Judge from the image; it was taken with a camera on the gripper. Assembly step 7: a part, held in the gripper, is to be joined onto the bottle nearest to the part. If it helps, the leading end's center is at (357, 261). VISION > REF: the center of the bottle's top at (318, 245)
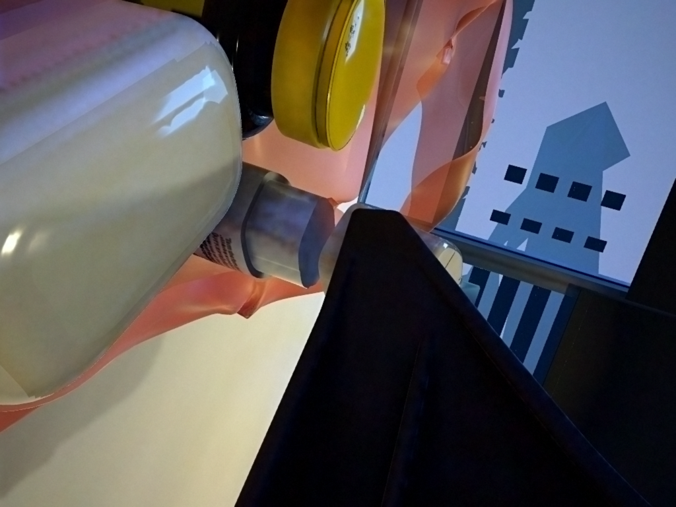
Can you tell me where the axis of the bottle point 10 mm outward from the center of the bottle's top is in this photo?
(349, 256)
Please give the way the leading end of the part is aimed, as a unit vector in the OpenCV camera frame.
[-0.80, -0.39, 0.46]
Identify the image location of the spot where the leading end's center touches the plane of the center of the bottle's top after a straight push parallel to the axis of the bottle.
(319, 248)
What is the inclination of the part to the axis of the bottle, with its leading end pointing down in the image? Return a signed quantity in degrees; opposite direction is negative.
-6
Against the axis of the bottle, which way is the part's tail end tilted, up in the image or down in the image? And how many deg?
down, 6 degrees
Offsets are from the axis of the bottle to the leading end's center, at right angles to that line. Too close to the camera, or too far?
Too far.
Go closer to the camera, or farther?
Closer.
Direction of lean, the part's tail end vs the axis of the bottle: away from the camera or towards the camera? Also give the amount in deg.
towards, 17 degrees
